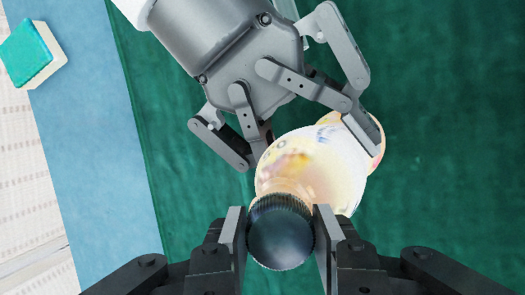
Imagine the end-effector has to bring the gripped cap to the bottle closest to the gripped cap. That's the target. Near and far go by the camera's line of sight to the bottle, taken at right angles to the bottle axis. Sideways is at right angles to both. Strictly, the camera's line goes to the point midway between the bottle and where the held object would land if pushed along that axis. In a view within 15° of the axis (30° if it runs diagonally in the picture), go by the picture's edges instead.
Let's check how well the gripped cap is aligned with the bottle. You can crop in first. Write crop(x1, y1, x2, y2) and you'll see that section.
crop(210, 140, 360, 290)
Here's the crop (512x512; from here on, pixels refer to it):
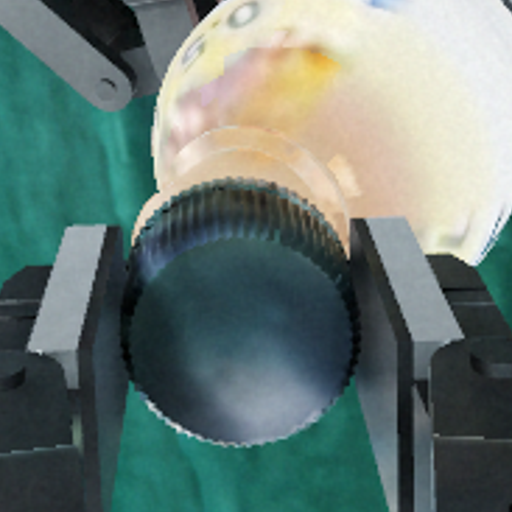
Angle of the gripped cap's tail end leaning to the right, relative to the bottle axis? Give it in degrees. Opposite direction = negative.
17
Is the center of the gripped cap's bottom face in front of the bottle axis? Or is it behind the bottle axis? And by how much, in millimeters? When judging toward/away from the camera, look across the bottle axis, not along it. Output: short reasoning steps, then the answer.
Leading end at x=237, y=283, bottle at x=209, y=264
Gap along the axis ≈ 8.8 mm
Pushed straight on, it lands at x=260, y=258
Its miss has a component of 40.4 px toward the viewer
Scale that way ≈ 6.07 px/mm
Offset = 40.4 / 6.07 = 6.7 mm
Answer: In front, 6.7 mm
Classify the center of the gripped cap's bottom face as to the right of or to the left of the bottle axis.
Right
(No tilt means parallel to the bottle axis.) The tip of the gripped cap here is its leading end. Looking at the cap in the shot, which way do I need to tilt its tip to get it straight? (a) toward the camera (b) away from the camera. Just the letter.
a
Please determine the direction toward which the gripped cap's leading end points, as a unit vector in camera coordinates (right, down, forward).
[0.02, -0.20, 0.98]
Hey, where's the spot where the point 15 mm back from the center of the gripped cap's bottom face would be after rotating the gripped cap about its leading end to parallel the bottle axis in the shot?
x=190, y=333
